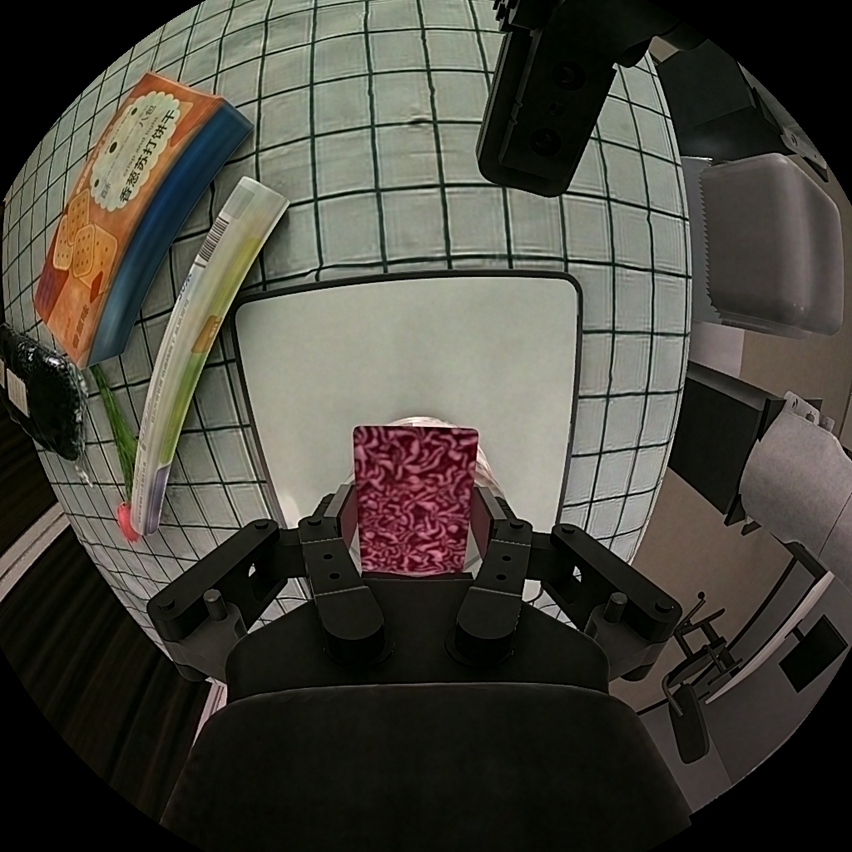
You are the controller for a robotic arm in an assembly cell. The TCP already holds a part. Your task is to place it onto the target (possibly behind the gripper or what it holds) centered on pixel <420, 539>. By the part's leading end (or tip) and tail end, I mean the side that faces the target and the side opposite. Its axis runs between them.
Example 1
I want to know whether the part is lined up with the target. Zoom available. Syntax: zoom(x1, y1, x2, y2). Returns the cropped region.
zoom(230, 330, 610, 710)
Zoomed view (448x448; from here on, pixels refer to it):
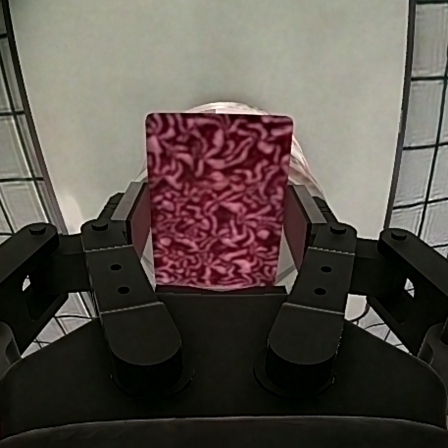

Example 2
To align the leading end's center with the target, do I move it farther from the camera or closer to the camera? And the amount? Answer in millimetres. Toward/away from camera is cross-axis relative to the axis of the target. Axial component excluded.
Farther, 24.4 mm

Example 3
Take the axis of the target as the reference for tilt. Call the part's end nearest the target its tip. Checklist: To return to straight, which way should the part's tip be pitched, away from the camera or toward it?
The tip should be pitched 5° toward the camera.

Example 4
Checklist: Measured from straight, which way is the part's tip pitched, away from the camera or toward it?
The tip is pitched 5° away from the camera.
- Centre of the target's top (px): [225, 247]
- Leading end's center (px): [215, 211]
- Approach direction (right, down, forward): [-0.04, -0.38, 0.92]
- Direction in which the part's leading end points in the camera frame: [-0.04, -0.30, 0.95]
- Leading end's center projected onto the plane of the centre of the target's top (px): [215, 205]
